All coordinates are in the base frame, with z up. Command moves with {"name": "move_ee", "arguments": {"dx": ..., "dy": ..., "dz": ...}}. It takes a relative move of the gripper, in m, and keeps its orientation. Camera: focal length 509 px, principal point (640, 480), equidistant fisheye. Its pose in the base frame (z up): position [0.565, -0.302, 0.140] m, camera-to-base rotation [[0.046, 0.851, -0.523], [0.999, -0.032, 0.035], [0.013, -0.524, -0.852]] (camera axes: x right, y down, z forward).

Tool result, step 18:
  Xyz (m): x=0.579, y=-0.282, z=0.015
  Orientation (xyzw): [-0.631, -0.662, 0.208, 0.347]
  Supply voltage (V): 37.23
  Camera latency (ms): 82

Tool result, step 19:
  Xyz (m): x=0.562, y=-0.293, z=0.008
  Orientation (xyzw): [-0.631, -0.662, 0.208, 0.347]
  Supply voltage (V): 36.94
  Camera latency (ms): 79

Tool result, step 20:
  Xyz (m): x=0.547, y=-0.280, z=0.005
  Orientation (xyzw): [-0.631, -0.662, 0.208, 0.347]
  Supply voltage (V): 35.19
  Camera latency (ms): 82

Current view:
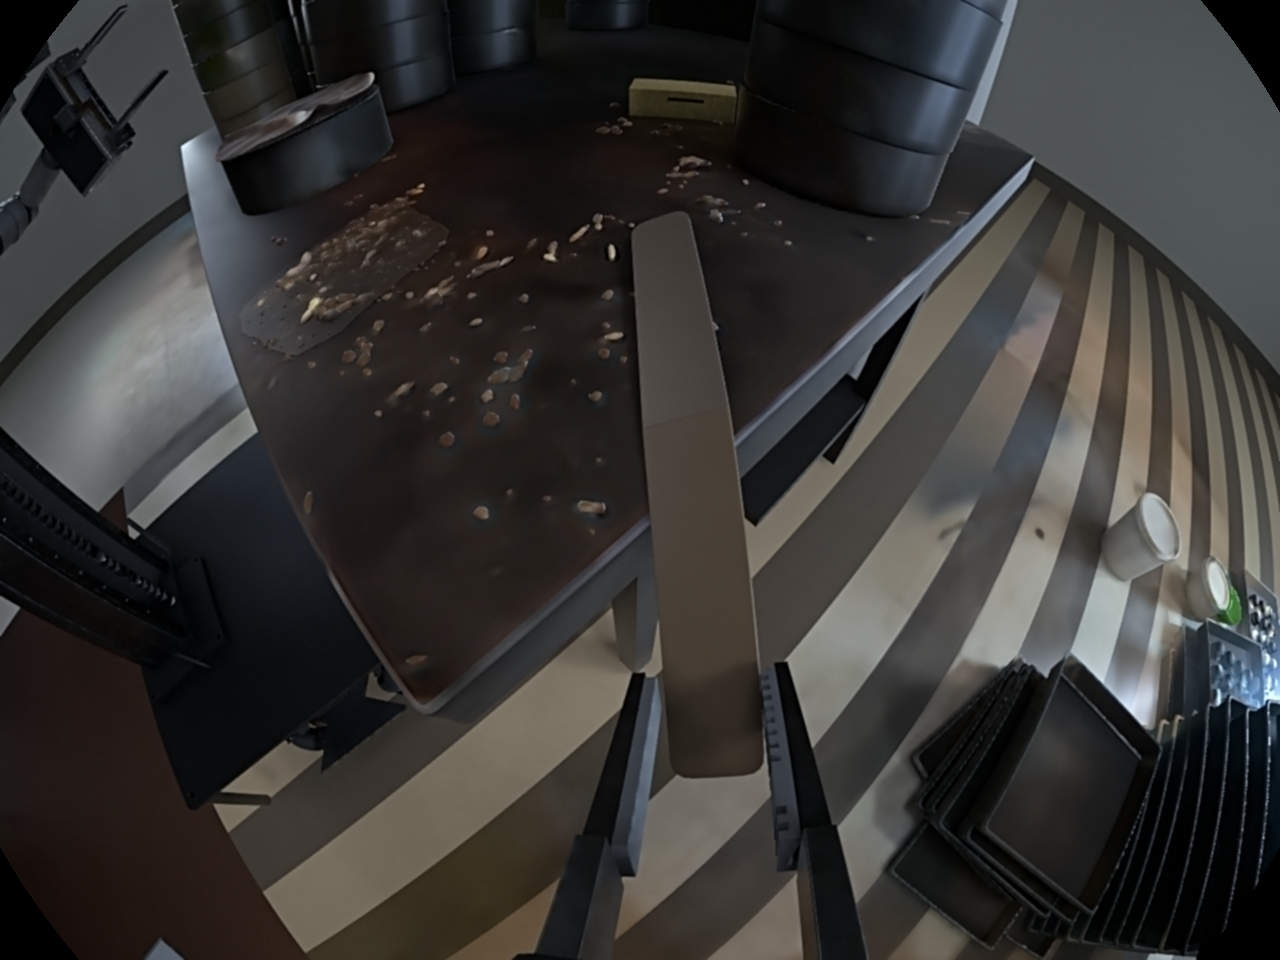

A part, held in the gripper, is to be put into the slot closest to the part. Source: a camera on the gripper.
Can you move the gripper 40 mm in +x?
{"name": "move_ee", "arguments": {"dx": 0.040, "dy": 0.000, "dz": 0.000}}
